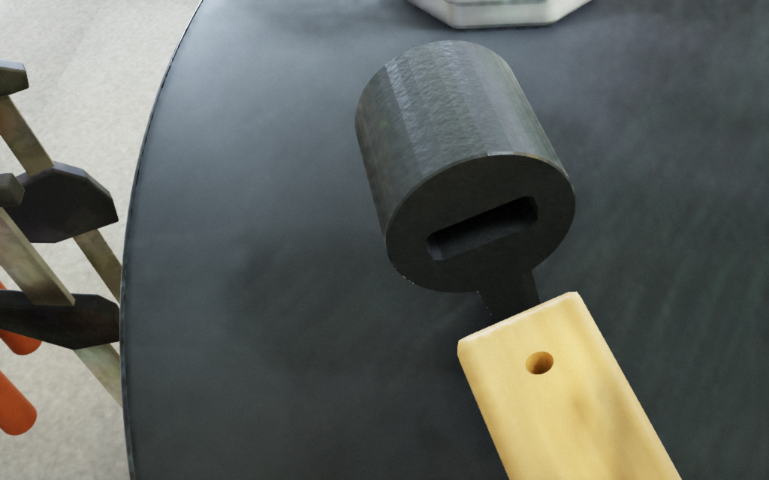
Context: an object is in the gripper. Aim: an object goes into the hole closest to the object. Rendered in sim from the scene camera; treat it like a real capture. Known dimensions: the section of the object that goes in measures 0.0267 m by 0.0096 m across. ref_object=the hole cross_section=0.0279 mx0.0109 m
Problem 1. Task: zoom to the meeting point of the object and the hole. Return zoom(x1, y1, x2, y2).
zoom(270, 10, 740, 480)
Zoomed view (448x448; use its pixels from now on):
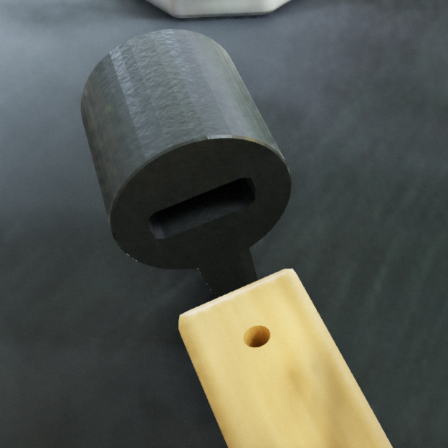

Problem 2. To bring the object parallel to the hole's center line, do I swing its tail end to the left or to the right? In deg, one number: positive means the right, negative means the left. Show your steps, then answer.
Leading end at [234, 298]
20 mm back along its center line: [274, 377]
If it were straight, that would be at [266, 380]
The difference has a component of 8.3 px to the right
At about 5.31 px/mm, that's 8.3 / 5.31 = 1.6 mm
Its tail end leans asin(1.6 / 20) = 5° that way, so its leading end points to the left
Answer: -5

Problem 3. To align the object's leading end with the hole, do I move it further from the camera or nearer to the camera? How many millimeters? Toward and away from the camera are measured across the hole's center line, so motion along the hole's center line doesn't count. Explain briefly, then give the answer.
Leading end at [234, 298], hole at [202, 209]
Gap along the axis ≈ 34.0 mm
Pushed straight in, it lands at [192, 188]
Its miss has a component of 23.7 px nearer to the camera
Scale that way ≈ 2.76 px/mm
Offset = 23.7 / 2.76 = 8.6 mm
Answer: 8.6 mm further

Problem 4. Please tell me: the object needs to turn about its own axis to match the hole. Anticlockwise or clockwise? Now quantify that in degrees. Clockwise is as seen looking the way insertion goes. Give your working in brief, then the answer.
Across its leading end, its midline runs from [176, 323] to [293, 273]
Matched to the hole, that would run from [177, 324] to [293, 272]
So it's rolled about 2° clockwise
Answer: 2° anticlockwise

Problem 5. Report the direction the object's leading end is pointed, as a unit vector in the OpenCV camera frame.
[-0.26, -0.68, 0.69]
